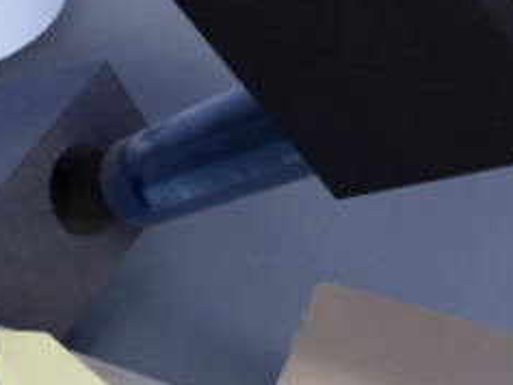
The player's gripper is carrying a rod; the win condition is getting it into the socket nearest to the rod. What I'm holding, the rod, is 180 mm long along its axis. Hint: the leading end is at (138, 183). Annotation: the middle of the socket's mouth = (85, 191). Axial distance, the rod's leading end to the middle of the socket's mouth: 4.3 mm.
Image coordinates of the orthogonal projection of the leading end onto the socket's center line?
(106, 189)
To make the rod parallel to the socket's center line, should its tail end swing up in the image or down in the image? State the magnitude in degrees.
down, 10.3°
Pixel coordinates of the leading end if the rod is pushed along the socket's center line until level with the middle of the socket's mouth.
(118, 184)
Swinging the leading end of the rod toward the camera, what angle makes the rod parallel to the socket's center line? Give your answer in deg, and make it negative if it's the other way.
10.7
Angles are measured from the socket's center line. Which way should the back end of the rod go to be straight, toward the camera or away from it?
Away from the camera, by 10.7°.
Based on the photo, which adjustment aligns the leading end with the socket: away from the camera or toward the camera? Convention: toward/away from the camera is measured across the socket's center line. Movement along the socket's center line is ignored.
toward
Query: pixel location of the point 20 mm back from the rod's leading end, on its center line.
(227, 149)
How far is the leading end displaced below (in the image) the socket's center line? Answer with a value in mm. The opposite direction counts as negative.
-0.6
